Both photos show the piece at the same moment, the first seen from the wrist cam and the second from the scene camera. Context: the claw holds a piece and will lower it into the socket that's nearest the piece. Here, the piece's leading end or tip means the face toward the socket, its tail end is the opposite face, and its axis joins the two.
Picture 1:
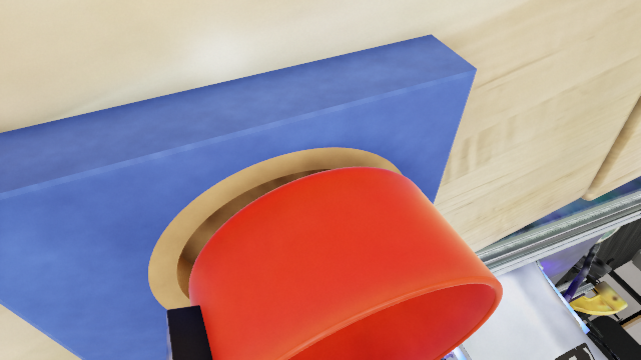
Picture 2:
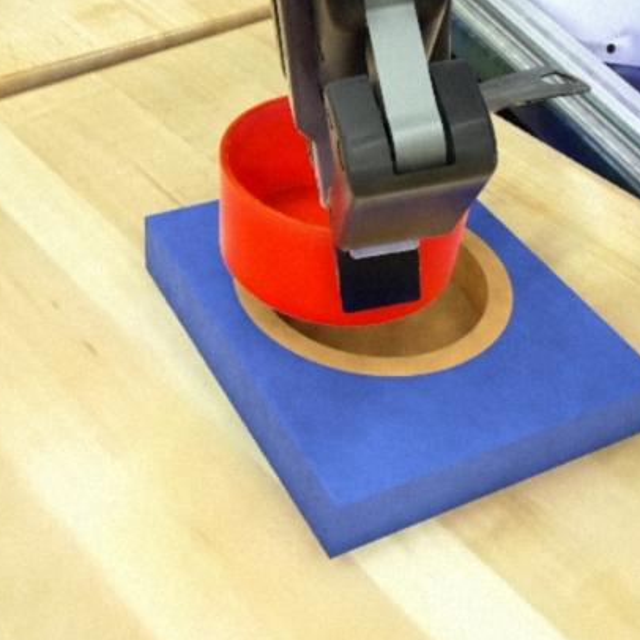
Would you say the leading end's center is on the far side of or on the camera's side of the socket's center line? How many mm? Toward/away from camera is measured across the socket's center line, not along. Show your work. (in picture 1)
Picture 1: leading end at (313, 252), socket at (292, 251)
Picture 2: leading end at (336, 253), socket at (373, 276)
Let g be the gap along the axis, d the offset away from picture 1's camera, and s the offset to the right in picture 1
s ≈ 5.7 mm
In picture 1 it looks 2.7 mm out along the axis: 0.85 g + 0.52 d - 0.01 s = 2.7
In picture 2 it looks -12.2 mm across the axis (right is positive): 0.7 d - 0.72 s = -12.2
Solving: g = 10.3 mm, d = -11.6 mm
So: camera's side, 11.6 mm
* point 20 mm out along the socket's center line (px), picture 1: (314, 304)
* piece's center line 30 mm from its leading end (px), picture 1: (358, 350)
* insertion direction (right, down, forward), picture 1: [-0.38, -0.67, 0.63]
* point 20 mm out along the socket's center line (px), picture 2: (381, 225)
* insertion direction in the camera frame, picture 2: [-0.09, 0.77, 0.63]
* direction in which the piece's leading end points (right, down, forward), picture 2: [-0.10, 0.77, 0.63]
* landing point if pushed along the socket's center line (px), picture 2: (333, 279)
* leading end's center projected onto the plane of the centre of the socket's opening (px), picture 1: (301, 225)
